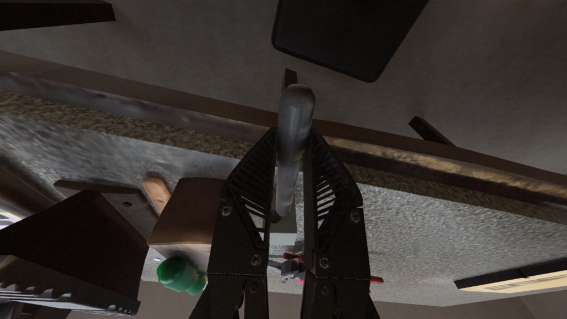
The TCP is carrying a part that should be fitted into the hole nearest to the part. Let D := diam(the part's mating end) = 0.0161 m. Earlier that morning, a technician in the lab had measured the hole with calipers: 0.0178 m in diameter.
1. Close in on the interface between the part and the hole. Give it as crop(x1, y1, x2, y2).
crop(250, 160, 350, 260)
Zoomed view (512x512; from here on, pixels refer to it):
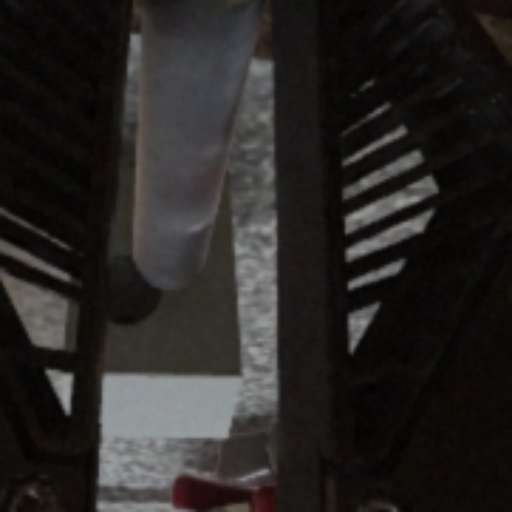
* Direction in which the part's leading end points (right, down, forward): [-0.06, 0.63, 0.77]
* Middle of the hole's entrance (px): (125, 288)
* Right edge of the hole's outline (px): (163, 291)
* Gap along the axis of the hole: 21.5 mm

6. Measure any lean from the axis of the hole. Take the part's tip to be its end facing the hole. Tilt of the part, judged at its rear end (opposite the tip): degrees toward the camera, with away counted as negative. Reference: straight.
8°

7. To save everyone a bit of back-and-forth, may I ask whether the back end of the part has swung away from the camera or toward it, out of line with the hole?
Toward
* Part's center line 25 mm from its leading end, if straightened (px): (175, 192)

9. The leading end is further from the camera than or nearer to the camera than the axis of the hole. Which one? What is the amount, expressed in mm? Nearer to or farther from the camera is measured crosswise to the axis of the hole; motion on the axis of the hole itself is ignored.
3.8 mm nearer
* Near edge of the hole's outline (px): (122, 325)
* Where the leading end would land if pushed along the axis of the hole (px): (163, 306)
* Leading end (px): (168, 258)
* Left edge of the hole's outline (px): (87, 286)
